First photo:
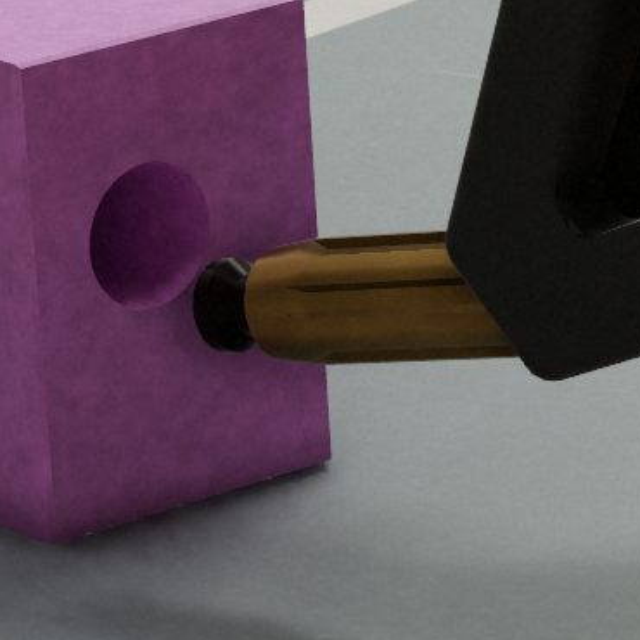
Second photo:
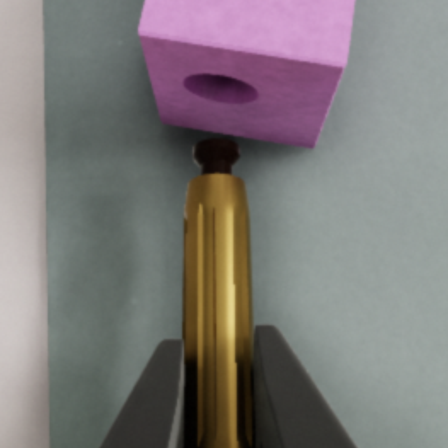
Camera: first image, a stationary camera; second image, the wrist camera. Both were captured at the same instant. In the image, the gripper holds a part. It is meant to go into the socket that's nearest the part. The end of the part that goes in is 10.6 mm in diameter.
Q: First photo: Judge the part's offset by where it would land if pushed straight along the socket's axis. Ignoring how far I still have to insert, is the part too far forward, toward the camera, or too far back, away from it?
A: It's too far back.
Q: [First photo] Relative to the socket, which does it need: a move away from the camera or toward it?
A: toward
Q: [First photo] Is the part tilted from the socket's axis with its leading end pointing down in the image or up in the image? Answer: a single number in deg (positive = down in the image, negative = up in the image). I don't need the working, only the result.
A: 14.5
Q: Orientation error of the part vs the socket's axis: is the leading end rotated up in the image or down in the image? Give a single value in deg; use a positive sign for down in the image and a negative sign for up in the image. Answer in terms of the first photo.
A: 14.5
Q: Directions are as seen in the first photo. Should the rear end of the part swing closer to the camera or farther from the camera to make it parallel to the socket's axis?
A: Closer
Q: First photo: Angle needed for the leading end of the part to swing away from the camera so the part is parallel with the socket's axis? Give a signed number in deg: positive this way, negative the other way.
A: 4.9
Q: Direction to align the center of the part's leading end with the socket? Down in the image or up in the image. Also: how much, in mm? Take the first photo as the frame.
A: 3.9 mm up
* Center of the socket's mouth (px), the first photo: x=149, y=235
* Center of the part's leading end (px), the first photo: x=222, y=306
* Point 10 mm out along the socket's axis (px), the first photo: x=221, y=257
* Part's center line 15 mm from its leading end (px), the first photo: x=354, y=299
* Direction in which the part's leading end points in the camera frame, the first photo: [-0.69, 0.04, 0.72]
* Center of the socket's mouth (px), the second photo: x=220, y=89
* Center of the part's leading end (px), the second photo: x=216, y=147
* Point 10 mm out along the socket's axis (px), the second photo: x=209, y=146
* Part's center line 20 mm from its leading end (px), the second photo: x=217, y=263
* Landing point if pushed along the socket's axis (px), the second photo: x=225, y=99
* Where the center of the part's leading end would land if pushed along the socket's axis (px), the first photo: x=160, y=286
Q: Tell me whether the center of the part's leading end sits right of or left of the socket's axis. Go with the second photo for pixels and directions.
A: Right
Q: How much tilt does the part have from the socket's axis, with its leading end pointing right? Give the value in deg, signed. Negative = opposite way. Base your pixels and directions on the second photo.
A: -9.9
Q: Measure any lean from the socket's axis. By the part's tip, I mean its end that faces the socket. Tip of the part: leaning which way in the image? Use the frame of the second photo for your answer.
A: Left
